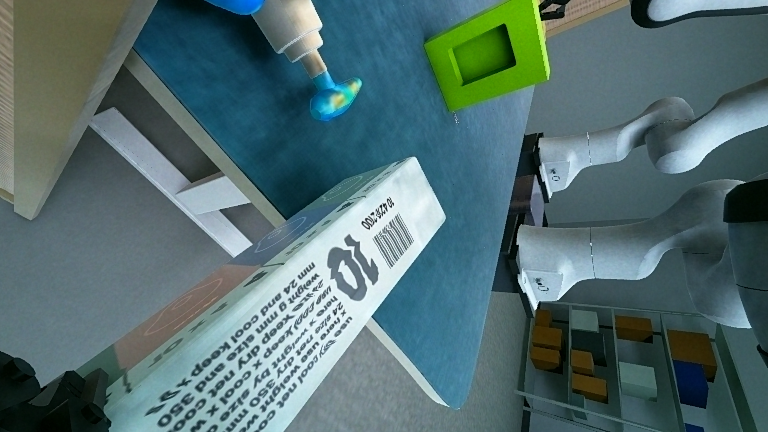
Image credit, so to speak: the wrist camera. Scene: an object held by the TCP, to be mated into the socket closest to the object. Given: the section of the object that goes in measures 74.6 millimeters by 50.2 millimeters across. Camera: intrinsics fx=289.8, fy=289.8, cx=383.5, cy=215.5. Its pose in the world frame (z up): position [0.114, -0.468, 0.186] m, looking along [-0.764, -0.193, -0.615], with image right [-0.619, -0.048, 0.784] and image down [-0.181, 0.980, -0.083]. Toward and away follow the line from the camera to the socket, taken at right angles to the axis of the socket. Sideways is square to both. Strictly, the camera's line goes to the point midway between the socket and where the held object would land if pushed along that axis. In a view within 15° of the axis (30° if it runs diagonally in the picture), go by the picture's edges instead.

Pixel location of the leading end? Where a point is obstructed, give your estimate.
(393, 196)
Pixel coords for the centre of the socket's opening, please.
(481, 57)
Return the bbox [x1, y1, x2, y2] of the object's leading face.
[347, 154, 447, 227]
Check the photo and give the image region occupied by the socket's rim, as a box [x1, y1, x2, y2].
[447, 22, 517, 87]
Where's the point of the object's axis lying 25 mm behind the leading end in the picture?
(374, 214)
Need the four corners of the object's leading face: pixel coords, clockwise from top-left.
(347, 177), (418, 154), (447, 218), (375, 227)
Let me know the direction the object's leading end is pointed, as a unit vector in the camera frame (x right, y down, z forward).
[0.55, -0.54, 0.64]
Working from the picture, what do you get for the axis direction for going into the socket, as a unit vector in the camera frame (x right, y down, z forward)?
[0.41, -0.68, 0.61]
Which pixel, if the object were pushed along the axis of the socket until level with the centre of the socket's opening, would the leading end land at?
(475, 62)
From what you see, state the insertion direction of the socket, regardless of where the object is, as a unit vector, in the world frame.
[-0.60, -0.80, 0.00]
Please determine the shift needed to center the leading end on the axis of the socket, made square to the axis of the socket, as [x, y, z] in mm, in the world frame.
[2.5, -1.9, 8.0]
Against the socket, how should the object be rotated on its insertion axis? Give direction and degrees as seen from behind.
Clockwise 6°
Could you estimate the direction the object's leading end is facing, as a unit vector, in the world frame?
[-0.73, -0.67, 0.09]
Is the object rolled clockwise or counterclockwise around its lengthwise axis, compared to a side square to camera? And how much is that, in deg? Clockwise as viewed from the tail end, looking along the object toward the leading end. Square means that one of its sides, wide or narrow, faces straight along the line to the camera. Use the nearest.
22 deg clockwise
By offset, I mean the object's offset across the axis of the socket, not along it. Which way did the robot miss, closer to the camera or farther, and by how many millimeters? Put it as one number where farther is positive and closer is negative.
+8.2 mm
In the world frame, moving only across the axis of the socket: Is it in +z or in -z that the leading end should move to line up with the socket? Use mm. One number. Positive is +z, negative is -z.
8.0
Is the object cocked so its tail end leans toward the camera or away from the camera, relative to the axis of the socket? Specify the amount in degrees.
3 deg toward
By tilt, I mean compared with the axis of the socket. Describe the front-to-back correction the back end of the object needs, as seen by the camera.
Leaning away from the camera
